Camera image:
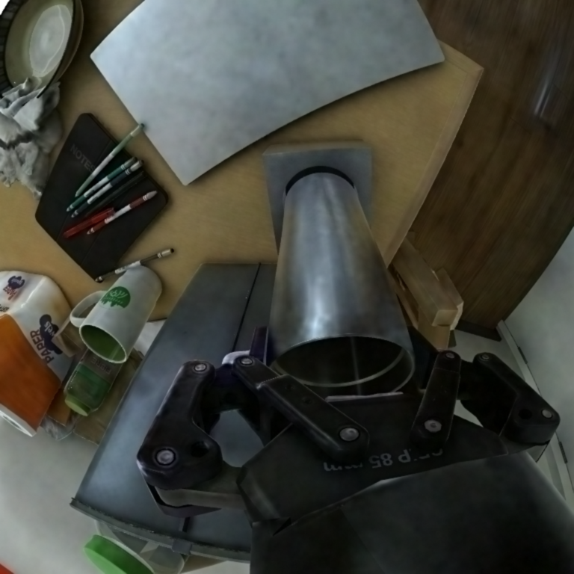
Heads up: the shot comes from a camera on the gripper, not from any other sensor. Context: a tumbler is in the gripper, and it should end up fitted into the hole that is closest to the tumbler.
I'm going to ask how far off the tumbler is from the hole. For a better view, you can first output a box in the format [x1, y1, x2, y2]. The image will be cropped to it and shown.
[170, 120, 490, 440]
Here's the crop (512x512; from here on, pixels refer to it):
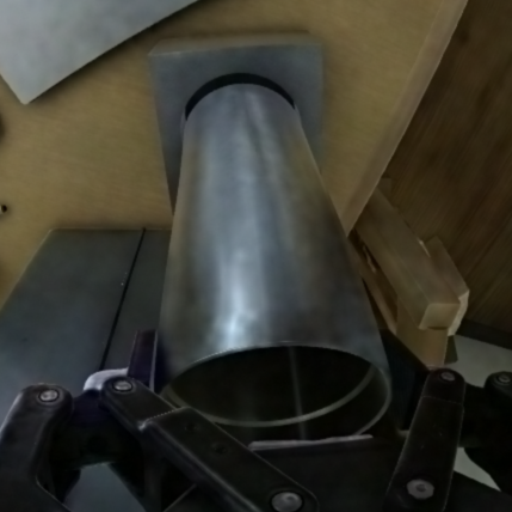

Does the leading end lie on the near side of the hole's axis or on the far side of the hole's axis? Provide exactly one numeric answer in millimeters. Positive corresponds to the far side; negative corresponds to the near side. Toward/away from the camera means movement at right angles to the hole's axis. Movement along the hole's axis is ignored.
-0.2

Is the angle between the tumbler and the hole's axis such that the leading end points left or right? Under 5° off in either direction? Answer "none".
none

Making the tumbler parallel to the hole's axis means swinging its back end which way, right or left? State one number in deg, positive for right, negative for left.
-2

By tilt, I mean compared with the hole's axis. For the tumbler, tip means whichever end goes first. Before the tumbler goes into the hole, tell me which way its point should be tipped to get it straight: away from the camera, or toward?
Away

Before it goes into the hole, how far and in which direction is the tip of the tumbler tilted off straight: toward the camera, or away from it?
6° toward the camera

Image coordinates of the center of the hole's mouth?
(241, 131)

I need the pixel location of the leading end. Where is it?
(242, 137)

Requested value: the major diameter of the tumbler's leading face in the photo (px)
116 px

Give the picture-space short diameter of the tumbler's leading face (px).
102 px

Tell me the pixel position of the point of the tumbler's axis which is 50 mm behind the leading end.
(248, 178)

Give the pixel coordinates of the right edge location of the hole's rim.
(301, 129)

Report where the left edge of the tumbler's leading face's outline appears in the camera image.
(184, 141)

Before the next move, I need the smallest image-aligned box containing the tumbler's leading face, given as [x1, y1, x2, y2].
[184, 82, 300, 185]

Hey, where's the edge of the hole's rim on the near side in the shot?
(237, 72)

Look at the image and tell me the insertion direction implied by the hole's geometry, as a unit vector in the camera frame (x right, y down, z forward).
[0.08, -0.62, 0.78]

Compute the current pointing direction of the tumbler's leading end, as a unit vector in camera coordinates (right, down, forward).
[0.04, -0.69, 0.72]

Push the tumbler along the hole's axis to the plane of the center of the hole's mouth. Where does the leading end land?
(242, 131)

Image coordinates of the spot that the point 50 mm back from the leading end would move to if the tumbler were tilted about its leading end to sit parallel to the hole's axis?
(245, 171)
